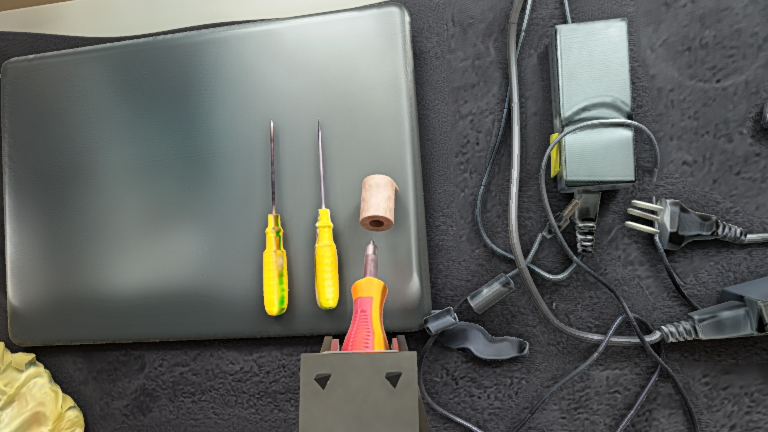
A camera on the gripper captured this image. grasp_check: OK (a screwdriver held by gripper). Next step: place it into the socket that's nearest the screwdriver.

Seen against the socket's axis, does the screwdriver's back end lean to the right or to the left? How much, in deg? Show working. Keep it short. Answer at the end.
Leading end at (372,238)
50 mm back along its center line: (368,306)
If it were straight, that would be at (367,319)
The difference has a component of 0.3 px to the right
At about 1.87 px/mm, that's 0.3 / 1.87 = 0.2 mm
Its back end leans asin(0.2 / 50) = 0° that way
Answer: 0°
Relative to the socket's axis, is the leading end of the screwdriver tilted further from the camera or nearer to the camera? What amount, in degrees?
further, 18°
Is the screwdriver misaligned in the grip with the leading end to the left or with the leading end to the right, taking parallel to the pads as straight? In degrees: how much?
right, 3°
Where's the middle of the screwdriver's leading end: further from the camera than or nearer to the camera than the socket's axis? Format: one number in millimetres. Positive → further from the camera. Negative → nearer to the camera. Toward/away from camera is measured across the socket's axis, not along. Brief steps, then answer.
Leading end at (372,238), socket at (376,223)
Gap along the axis ≈ 7.7 mm
Pushed straight in, it lands at (372,227)
Its miss has a component of 4.2 px further from the camera
Scale that way ≈ 0.78 px/mm
Offset = 4.2 / 0.78 = 5.4 mm
Answer: 5.4
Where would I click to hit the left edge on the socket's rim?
(368,223)
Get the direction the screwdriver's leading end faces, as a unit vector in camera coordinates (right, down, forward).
[0.02, -0.66, 0.75]
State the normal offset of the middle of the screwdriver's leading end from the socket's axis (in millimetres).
5.8 mm
